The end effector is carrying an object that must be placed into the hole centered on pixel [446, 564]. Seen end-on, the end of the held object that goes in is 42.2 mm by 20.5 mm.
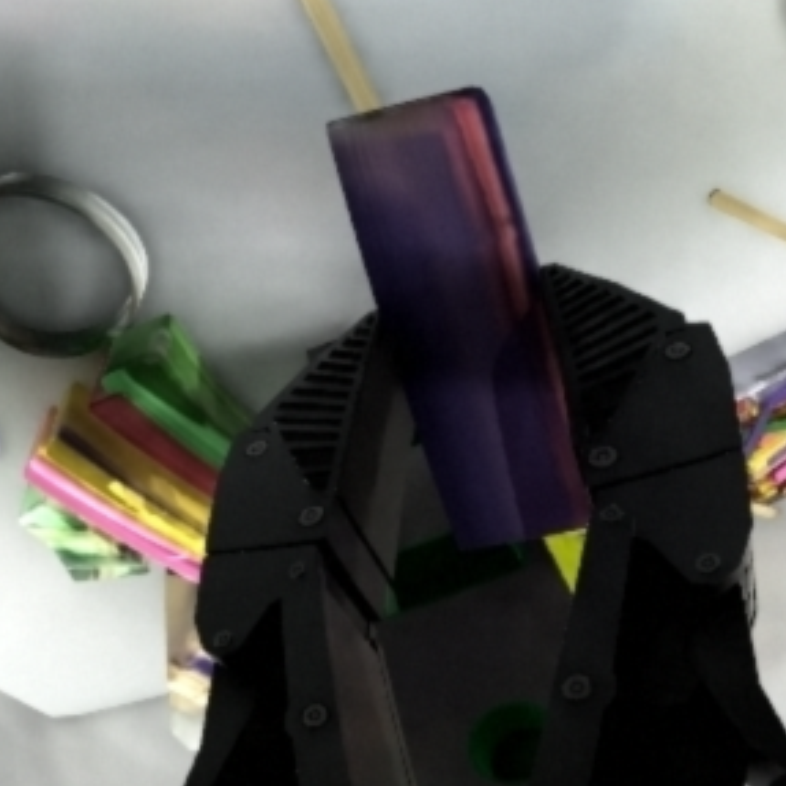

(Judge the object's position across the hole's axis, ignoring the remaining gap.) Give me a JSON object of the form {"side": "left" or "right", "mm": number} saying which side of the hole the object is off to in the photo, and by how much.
{"side": "right", "mm": 28.7}
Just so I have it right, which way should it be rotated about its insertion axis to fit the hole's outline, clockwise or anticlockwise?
Anticlockwise
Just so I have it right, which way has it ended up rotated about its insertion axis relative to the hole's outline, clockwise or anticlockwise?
Clockwise
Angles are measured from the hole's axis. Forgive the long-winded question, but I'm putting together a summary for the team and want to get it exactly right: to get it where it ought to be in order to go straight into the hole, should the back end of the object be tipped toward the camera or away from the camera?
Toward
